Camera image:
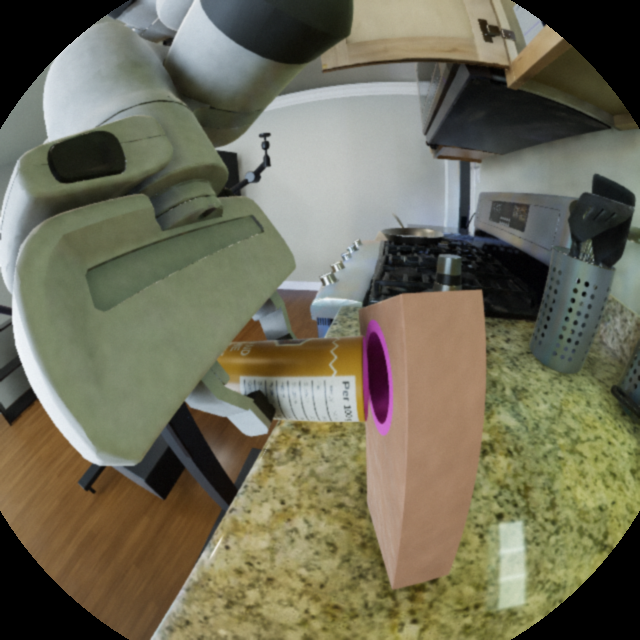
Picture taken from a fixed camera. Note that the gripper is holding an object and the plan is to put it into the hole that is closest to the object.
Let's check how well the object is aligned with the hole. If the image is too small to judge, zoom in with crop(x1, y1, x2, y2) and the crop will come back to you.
crop(120, 250, 430, 560)
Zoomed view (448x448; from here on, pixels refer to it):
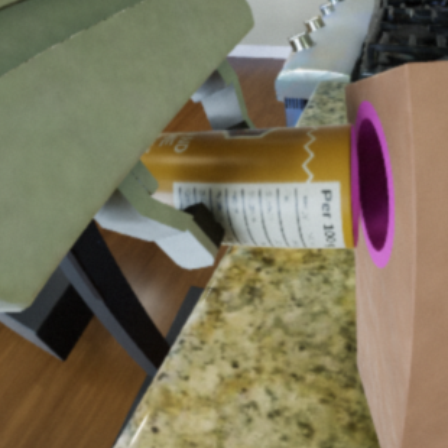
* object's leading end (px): (355, 185)
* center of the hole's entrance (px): (370, 184)
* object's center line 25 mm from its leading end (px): (292, 187)
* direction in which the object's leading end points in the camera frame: [0.97, -0.07, -0.23]
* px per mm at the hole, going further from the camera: 0.5
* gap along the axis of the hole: 5.7 mm
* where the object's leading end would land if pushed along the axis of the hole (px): (370, 184)
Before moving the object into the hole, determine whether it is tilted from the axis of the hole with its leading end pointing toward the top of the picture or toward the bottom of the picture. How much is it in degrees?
4 degrees down
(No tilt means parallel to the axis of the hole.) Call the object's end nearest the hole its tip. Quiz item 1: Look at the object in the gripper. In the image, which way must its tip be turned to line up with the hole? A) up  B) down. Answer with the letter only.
A
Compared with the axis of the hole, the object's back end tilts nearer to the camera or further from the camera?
further
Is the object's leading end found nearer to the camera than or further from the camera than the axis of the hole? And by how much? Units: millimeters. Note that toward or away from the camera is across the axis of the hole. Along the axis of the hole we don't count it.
Hard to tell from this view: somewhere between 3.0 mm nearer and 9.0 mm further. A closer look or another angle would help.
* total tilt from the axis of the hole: 14 degrees
